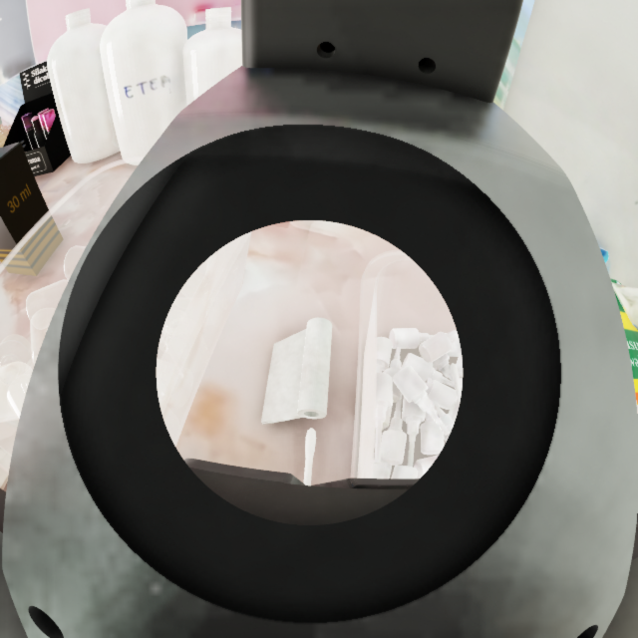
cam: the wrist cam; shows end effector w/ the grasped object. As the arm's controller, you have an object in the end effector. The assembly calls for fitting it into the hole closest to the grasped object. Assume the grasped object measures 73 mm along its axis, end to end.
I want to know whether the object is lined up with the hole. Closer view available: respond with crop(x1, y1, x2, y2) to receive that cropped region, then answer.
crop(250, 390, 380, 520)
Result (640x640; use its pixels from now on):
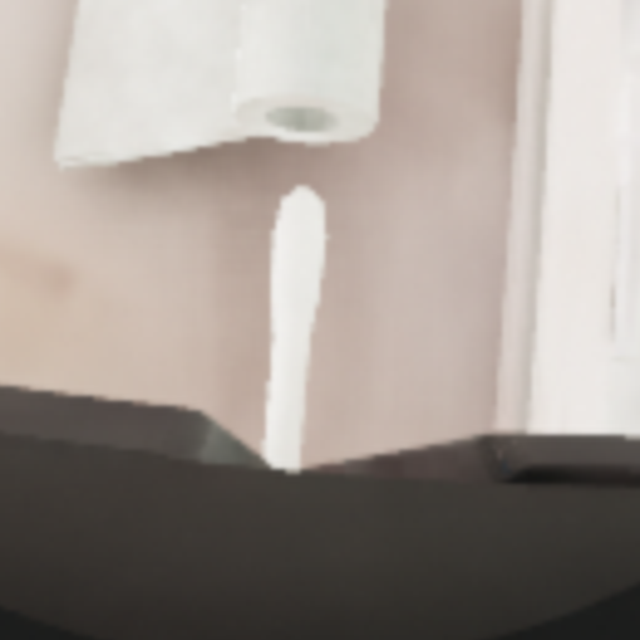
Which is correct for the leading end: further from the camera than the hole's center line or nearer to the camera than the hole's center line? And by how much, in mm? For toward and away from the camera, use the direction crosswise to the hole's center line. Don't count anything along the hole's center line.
Nearer, 4.8 mm
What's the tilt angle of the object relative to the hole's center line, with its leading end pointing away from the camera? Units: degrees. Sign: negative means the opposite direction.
0
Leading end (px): (303, 189)
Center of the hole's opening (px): (304, 119)
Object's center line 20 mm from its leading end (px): (284, 421)
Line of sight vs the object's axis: 73 degrees
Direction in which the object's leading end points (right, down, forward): [0.07, -0.80, 0.59]
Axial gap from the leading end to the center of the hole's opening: 8.0 mm
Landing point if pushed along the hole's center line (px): (311, 101)
